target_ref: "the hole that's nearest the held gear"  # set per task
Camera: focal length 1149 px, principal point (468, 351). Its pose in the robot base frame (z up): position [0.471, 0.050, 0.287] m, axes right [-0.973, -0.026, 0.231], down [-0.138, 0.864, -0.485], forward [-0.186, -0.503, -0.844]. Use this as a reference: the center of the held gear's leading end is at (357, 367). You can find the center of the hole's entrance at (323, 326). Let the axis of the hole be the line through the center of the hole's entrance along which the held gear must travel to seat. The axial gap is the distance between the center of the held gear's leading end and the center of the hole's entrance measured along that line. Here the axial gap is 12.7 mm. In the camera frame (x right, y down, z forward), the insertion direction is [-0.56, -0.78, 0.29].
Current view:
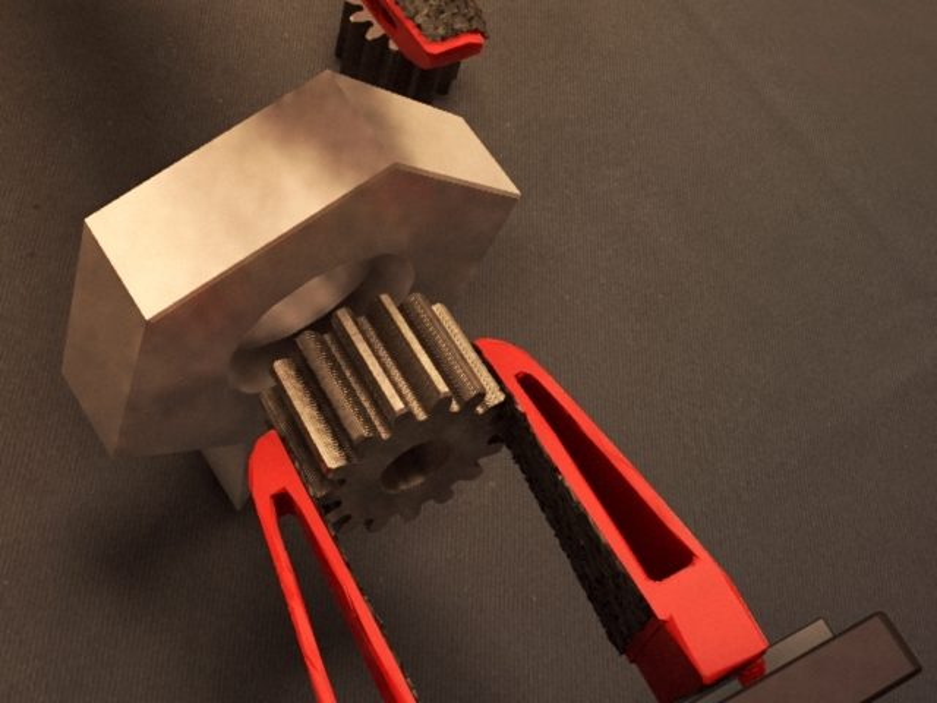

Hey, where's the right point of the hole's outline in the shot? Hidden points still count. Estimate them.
(413, 266)
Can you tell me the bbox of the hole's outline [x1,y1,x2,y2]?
[227, 253, 414, 392]
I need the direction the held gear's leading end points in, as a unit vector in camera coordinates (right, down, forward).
[-0.48, -0.72, 0.50]
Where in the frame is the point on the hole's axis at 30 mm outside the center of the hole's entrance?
(402, 444)
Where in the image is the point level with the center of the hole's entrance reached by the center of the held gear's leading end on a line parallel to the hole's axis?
(324, 317)
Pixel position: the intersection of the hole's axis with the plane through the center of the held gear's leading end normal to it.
(356, 375)
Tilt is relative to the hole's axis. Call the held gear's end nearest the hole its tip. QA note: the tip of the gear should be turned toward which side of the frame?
Left
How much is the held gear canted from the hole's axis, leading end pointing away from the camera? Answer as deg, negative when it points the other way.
12.8
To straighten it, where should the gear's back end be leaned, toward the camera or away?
It should be leaned away from the camera.
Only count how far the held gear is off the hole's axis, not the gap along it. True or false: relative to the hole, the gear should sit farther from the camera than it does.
True
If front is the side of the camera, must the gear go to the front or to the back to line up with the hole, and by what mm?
To the back, 3.4 mm.
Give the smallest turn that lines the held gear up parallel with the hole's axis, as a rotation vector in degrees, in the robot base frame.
[-9, -6, 8]
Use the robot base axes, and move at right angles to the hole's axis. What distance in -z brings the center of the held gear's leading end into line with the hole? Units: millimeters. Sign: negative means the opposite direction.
3.6
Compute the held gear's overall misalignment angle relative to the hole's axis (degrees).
13.1 deg
